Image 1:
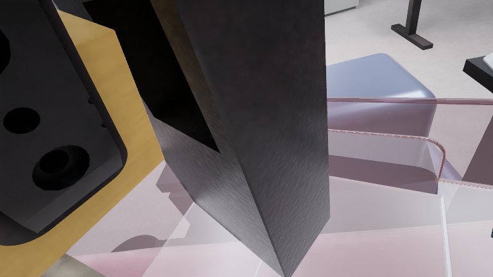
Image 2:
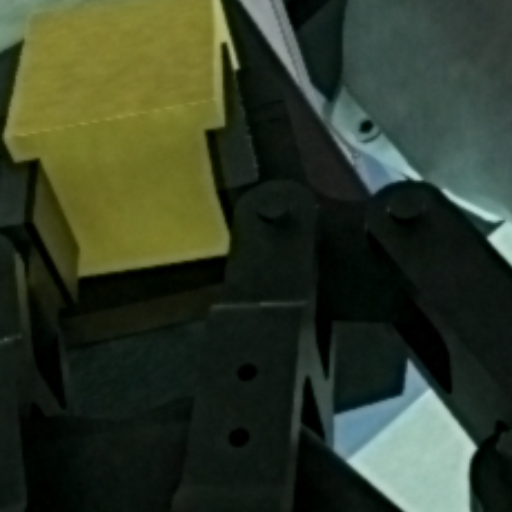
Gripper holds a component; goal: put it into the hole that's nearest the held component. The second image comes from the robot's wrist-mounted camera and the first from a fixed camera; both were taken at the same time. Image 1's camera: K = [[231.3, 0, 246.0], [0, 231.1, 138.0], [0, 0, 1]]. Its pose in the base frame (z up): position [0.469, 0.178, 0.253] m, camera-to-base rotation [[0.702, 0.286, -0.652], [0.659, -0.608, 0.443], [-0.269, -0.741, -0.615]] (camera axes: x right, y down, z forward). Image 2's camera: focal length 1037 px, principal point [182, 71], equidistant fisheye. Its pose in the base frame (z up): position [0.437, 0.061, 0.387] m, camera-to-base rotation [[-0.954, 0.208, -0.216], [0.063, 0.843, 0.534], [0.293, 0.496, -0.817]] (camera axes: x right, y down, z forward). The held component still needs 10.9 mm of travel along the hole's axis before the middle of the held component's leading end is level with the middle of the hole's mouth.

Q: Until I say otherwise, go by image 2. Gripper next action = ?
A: Swing the component's tail end 11 degrees right and 4 degrees farther from the camera, pivoting on its leading end. Roll it 17 degrees counterclockwise, as seen from its tail end. Move the component 7.2 mm left and 1.7 mm farther from the camera. Then guide it straight in.

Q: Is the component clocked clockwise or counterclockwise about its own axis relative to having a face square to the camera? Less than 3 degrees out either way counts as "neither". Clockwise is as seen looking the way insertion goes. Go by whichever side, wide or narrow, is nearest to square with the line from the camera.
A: Clockwise

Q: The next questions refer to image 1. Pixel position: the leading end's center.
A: [95, 85]

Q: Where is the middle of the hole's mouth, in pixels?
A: [151, 78]

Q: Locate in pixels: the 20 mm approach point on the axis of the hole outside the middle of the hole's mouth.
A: [73, 123]

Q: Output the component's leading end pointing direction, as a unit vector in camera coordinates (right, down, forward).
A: [0.51, -0.63, 0.59]

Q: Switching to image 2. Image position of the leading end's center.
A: [166, 195]

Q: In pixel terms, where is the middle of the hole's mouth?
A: [133, 236]

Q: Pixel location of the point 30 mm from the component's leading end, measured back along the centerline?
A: [122, 75]

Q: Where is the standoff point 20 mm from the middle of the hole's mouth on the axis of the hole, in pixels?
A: [123, 156]

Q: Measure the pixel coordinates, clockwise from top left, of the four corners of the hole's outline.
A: [28, 199], [197, 163], [250, 276], [57, 320]

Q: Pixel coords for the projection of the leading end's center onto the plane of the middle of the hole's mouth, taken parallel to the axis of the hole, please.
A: [170, 238]

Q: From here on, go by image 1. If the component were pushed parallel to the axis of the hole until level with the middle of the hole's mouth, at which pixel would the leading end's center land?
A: [133, 64]

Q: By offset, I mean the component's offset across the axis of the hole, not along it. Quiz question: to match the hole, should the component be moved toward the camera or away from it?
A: Toward it

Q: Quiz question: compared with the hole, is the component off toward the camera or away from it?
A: Away from it
